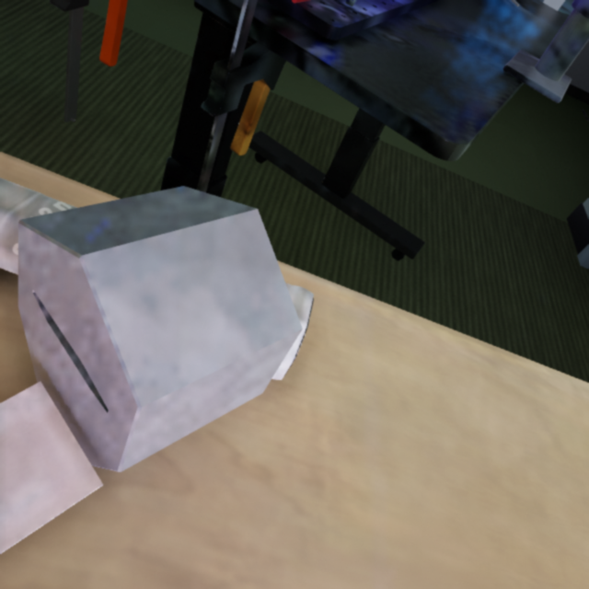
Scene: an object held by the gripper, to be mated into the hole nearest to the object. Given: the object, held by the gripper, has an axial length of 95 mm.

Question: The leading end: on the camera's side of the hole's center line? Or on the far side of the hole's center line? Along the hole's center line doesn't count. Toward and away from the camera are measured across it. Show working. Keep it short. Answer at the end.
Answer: Leading end at (70, 431), hole at (68, 348)
Gap along the axis ≈ 2.5 mm
Pushed straight in, it lands at (80, 426)
Its miss has a component of 19.8 px away from the camera
Scale that way ≈ 1.15 px/mm
Offset = 19.8 / 1.15 = 17.2 mm
Answer: far side

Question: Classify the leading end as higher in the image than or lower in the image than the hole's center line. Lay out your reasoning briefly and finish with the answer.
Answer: Leading end at (70, 431), hole at (68, 348)
Gap along the axis ≈ 2.5 mm
Pushed straight in, it lands at (80, 426)
Its miss has a component of 76.3 px down in the image
Scale that way ≈ 3.87 px/mm
Offset = 76.3 / 3.87 = 19.7 mm
Answer: lower

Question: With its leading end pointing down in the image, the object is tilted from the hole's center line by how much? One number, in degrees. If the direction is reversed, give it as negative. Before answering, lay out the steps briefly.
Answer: Leading end at (70, 431)
10 mm back along its center line: (34, 453)
If it were straight, that would be at (32, 449)
The difference has a component of 5.0 px down in the image
At about 3.88 px/mm, that's 5.0 / 3.88 = 1.3 mm
Its back end leans asin(1.3 / 10) = 7° that way, so its leading end points up in the image
Answer: -7

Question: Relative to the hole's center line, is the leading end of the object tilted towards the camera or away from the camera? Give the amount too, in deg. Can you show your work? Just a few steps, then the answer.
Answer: Leading end at (70, 431)
10 mm back along its center line: (34, 453)
If it were straight, that would be at (32, 449)
The difference has a component of 2.0 px away from the camera
At about 0.84 px/mm, that's 2.0 / 0.84 = 2.4 mm
Its back end leans asin(2.4 / 10) = 14° that way, so its leading end points towards the camera
Answer: 14 degrees towards
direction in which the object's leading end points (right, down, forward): [0.77, -0.47, 0.43]
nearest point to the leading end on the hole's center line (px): (58, 352)
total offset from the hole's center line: 26.2 mm
